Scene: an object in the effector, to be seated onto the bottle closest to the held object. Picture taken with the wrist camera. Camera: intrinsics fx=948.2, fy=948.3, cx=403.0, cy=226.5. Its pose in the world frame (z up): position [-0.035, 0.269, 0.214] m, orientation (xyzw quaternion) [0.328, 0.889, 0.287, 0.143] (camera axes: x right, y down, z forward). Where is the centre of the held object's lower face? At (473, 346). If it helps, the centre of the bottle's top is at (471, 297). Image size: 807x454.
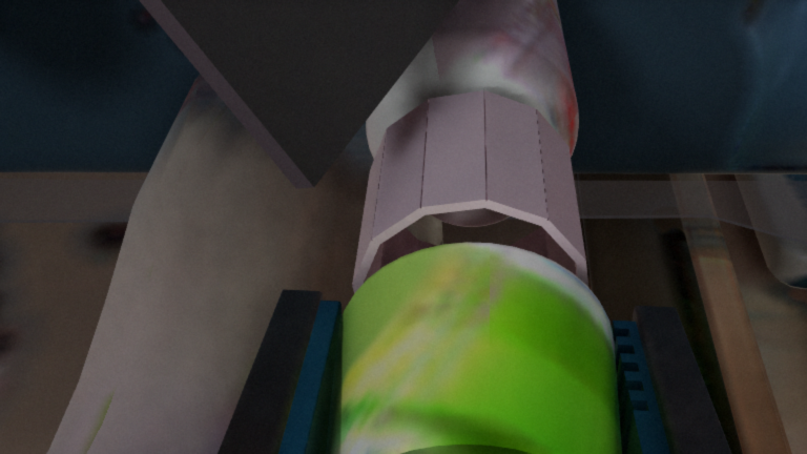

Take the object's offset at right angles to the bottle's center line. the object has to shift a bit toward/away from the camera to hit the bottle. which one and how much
toward, 7.7 mm
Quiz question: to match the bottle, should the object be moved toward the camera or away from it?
Toward it
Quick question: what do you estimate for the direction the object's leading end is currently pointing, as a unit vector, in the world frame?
[0.00, 0.00, -1.00]
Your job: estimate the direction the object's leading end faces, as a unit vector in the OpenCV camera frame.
[0.07, -0.60, 0.79]
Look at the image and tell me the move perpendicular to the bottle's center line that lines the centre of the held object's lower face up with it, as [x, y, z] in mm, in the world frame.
[-4.6, -6.2, 0.0]
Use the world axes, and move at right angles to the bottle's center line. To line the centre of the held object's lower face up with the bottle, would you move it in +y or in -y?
-y
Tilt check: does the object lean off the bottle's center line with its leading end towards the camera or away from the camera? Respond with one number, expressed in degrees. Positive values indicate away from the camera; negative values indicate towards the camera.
-0.1
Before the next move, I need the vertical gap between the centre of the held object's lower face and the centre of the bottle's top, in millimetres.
2.3 mm
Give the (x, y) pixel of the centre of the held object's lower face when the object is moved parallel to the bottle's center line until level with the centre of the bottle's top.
(474, 335)
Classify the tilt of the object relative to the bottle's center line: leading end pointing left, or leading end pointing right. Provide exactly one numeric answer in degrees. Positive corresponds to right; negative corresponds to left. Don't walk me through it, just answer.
0.0
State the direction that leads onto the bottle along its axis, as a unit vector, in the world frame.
[0.00, 0.00, -1.00]
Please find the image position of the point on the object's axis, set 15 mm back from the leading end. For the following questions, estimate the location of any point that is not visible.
(473, 424)
